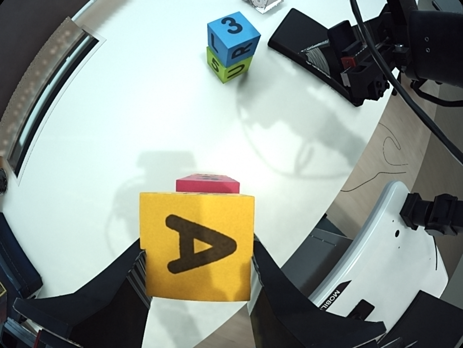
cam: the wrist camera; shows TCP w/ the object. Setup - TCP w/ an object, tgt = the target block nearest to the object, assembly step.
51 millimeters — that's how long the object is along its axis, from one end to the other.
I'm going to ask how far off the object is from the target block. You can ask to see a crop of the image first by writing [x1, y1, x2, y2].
[110, 160, 290, 340]
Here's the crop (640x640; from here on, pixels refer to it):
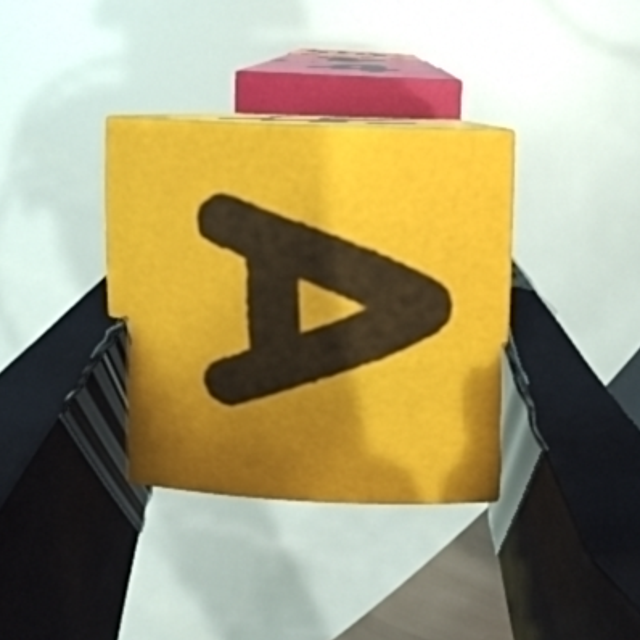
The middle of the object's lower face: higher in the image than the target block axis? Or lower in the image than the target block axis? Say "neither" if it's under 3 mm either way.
Lower
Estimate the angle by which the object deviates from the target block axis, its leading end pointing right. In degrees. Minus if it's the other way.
1
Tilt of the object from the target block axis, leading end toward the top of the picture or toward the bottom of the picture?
Down
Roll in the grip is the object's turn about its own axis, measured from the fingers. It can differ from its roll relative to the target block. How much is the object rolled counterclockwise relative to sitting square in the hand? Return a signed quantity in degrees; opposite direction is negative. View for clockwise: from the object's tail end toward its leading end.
0
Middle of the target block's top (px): (344, 188)
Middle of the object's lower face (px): (332, 246)
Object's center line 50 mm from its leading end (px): (302, 328)
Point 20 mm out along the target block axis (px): (340, 212)
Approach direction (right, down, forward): [-0.08, -0.03, 1.00]
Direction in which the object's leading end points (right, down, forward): [-0.07, 0.08, 0.99]
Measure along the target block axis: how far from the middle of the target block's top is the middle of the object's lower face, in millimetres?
Can't tell exactly from nearly end-on: about 17 to 34 mm. A look from the side would settle it.
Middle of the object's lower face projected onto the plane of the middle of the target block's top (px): (338, 213)
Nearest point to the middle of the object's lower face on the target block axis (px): (339, 218)
